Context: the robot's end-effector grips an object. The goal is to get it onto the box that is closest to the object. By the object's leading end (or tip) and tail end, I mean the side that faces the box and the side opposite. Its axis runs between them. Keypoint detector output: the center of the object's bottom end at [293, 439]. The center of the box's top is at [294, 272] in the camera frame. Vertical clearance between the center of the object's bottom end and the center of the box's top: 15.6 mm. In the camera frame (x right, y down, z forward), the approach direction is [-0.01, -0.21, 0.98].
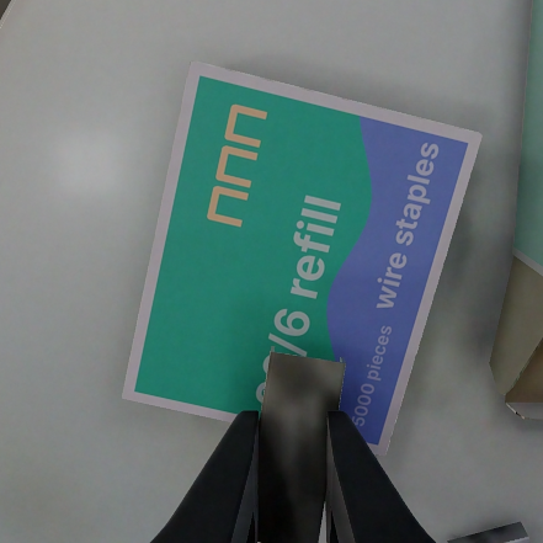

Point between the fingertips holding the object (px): [292, 439]
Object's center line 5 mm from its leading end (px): [293, 449]
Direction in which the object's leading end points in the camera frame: [-0.01, 0.04, 1.00]
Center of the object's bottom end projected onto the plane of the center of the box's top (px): [293, 396]
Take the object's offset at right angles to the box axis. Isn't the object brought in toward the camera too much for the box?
No
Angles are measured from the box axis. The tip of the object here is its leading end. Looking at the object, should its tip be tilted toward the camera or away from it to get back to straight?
toward
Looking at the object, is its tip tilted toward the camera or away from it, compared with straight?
away
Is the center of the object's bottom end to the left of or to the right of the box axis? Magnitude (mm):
0.2 mm left
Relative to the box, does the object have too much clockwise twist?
No.
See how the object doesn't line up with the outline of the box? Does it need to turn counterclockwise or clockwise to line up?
clockwise
